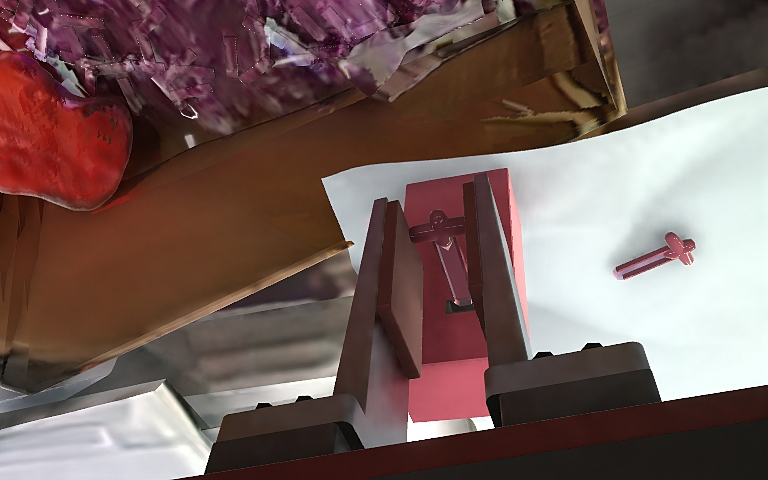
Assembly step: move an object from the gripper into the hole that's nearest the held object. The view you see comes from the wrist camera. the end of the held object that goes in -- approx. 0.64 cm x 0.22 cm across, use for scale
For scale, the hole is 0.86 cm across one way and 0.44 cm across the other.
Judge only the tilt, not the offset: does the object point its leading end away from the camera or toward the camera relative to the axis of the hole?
toward

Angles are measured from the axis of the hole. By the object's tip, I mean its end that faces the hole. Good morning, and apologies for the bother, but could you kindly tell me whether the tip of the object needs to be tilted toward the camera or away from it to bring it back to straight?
Away

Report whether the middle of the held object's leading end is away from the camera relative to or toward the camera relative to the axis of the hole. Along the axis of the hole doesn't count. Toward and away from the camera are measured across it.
toward

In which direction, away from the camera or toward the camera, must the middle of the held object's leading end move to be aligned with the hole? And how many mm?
away, 1.8 mm
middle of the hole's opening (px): (463, 304)
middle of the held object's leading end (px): (465, 303)
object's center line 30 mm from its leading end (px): (436, 215)
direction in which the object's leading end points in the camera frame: [0.31, 0.80, 0.52]
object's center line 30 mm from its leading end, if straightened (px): (440, 225)
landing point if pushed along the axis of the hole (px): (467, 308)
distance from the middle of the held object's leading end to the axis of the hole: 1.9 mm
